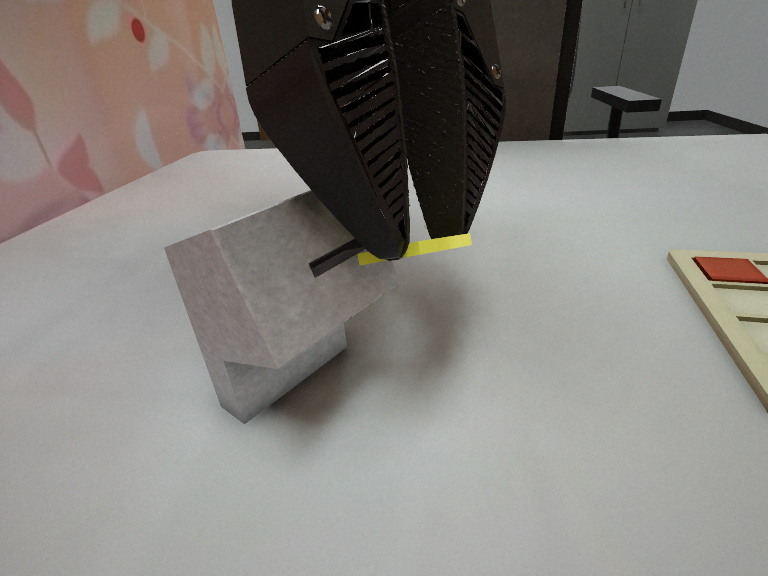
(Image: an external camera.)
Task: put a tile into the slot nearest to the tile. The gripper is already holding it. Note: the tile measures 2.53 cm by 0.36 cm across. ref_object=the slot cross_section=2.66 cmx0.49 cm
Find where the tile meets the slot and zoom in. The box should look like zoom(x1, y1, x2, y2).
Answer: zoom(270, 160, 490, 380)
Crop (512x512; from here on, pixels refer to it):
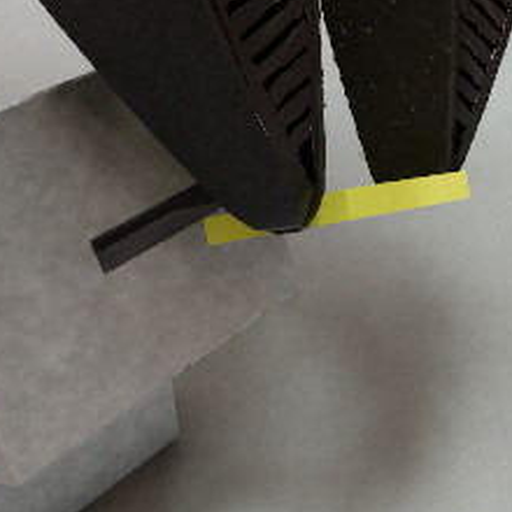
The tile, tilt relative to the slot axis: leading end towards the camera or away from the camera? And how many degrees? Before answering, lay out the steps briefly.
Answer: Leading end at [269, 221]
20 mm back along its center line: [380, 199]
If it were straight, that would be at [378, 203]
The difference has a component of 2.2 px away from the camera
At about 4.99 px/mm, that's 2.2 / 4.99 = 0.4 mm
Its rear end leans asin(0.4 / 20) = 1° that way, so its leading end points towards the camera
Answer: Towards, 1°
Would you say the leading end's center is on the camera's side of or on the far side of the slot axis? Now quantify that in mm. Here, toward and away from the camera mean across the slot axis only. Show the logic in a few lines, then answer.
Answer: Leading end at [269, 221], slot at [168, 218]
Gap along the axis ≈ 7.4 mm
Pushed straight in, it lands at [234, 226]
Its miss has a component of 63.5 px away from the camera
Scale that way ≈ 5.31 px/mm
Offset = 63.5 / 5.31 = 12.0 mm
Answer: Far side, 12.0 mm
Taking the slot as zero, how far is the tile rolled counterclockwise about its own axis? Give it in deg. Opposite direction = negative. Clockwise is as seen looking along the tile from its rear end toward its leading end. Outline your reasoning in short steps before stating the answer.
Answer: Across its leading end, its midline runs from [267, 208] to [271, 233]
Matched to the slot, that would run from [264, 209] to [273, 232]
So it's rolled about 16° clockwise
Answer: -16
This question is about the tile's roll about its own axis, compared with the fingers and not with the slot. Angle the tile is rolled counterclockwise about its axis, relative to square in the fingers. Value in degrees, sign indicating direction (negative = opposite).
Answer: -1
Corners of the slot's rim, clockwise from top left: [89, 240], [225, 167], [237, 198], [104, 275]
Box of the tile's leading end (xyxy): [201, 199, 329, 245]
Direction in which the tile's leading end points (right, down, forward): [-0.70, 0.08, 0.71]
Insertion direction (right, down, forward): [-0.69, 0.06, 0.72]
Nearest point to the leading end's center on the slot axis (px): [202, 212]
